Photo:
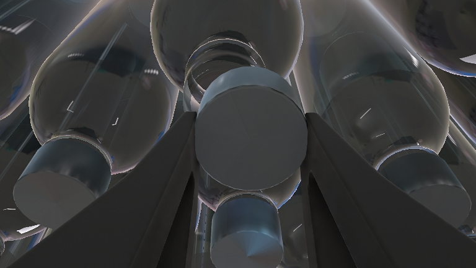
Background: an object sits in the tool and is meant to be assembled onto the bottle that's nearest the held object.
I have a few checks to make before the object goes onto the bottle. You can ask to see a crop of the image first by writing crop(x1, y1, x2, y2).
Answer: crop(130, 0, 330, 200)
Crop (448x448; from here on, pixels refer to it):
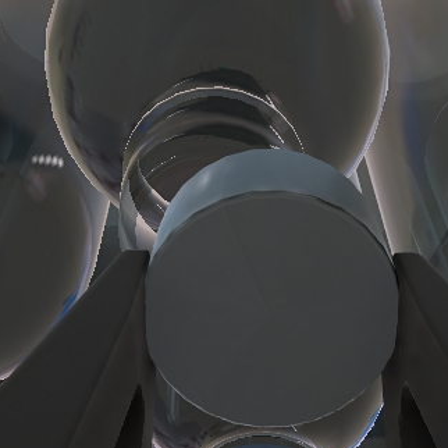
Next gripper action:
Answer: Tilt the object's back end 11.0° away from the camera, pivoting on its leading end. Move the object 7 mm left. Then push it straight on.
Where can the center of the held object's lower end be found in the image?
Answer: (268, 259)
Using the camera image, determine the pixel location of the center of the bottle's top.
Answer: (212, 235)
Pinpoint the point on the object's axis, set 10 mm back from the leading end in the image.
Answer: (269, 292)
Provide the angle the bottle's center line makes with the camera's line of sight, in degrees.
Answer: 31.1
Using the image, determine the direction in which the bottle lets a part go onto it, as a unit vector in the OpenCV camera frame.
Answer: [-0.01, -0.58, 0.82]
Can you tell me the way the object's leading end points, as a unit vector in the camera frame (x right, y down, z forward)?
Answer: [0.01, -0.41, 0.91]
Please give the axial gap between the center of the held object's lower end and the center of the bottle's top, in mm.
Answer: 6
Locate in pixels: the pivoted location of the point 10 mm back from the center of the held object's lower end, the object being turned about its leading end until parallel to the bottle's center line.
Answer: (271, 307)
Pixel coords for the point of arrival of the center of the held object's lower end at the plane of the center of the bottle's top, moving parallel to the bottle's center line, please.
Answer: (266, 234)
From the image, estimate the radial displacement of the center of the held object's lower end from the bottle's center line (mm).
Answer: 7
